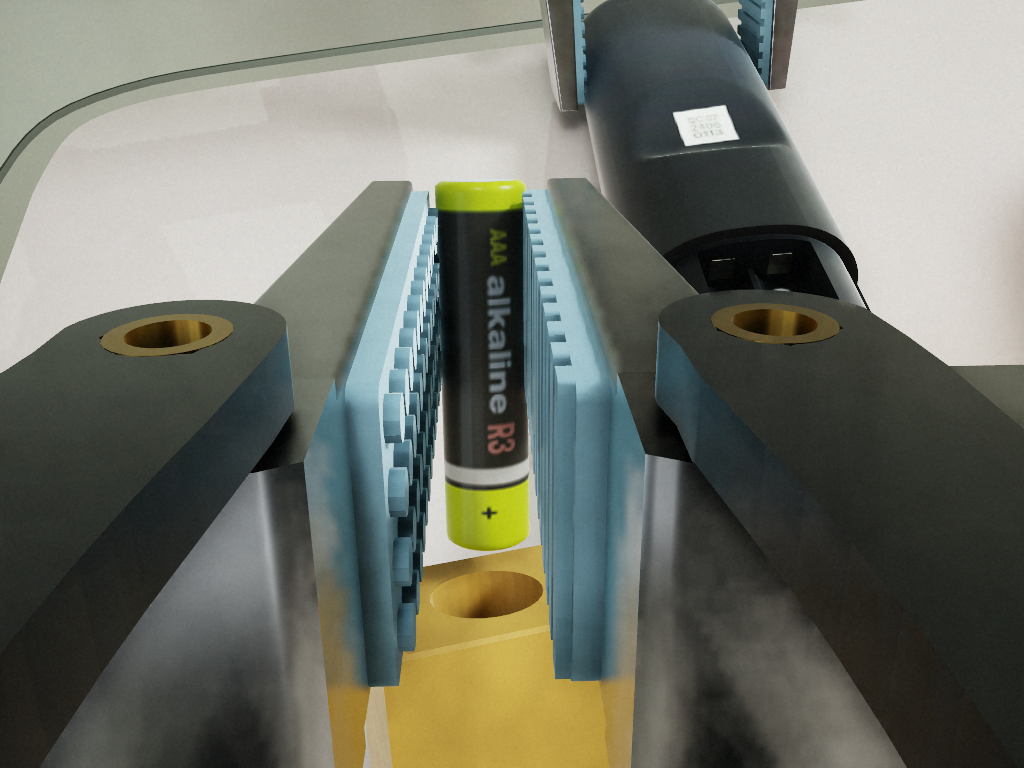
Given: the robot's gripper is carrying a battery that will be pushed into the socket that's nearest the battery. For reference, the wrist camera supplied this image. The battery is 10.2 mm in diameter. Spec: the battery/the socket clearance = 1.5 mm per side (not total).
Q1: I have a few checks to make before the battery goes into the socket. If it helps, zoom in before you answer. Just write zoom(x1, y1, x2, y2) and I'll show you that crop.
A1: zoom(340, 160, 890, 710)
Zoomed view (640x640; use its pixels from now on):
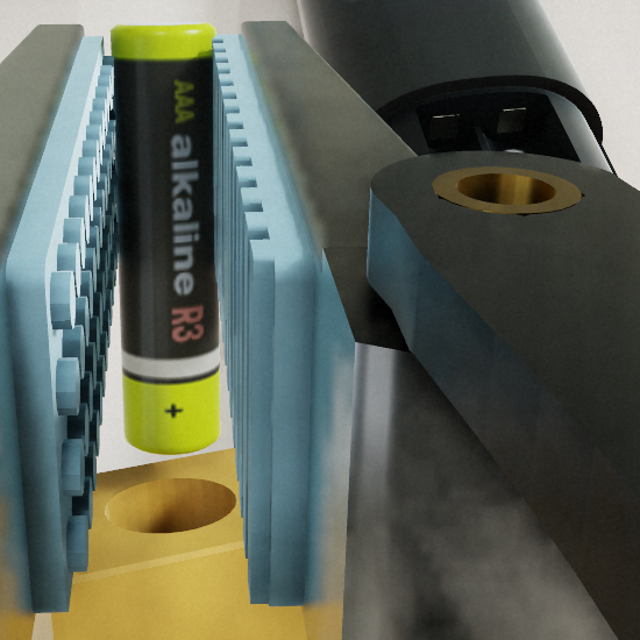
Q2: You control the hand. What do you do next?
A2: Swing the battery's back end 3° left and 3° away from the camera, pivoting on its leading end. Move the battery 7.6 mm toward the camera. Then push it straight in.
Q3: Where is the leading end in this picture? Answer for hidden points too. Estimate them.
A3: [172, 447]
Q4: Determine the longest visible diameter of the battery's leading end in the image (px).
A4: 94 px
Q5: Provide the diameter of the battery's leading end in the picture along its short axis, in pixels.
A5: 38 px
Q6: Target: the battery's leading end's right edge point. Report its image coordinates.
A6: [219, 445]
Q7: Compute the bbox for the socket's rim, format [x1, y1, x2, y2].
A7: [104, 478, 236, 533]
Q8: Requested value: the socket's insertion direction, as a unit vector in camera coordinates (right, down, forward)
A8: [0.07, 0.98, 0.20]
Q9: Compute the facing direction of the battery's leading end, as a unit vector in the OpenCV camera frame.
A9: [0.01, 0.97, 0.24]
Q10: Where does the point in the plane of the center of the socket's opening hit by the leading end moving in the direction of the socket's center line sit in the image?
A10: [174, 474]
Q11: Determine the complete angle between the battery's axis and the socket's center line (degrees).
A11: 4°
